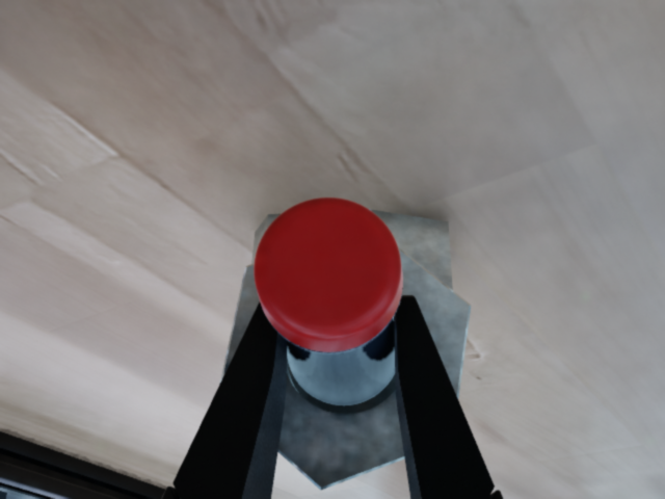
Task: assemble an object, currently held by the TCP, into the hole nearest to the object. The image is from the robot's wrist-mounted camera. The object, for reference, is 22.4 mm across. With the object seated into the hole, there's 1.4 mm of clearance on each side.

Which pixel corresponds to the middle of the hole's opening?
(345, 350)
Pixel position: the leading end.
(343, 349)
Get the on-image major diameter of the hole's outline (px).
125
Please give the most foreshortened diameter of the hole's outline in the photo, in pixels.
124
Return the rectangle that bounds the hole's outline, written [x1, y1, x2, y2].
[283, 289, 407, 413]
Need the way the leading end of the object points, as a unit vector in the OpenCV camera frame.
[0.05, 0.29, 0.96]
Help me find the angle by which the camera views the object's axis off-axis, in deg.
9
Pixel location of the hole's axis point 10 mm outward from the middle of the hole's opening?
(344, 342)
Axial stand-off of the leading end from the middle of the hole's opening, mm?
Unclear when looking along the axis: probably 0 to 13 mm. A look from the side would settle it.
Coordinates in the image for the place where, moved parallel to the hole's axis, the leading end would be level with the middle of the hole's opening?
(343, 350)
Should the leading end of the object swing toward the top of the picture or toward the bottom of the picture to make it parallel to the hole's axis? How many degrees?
1 degree up
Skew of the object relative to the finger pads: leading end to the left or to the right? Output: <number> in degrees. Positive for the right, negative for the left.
-1
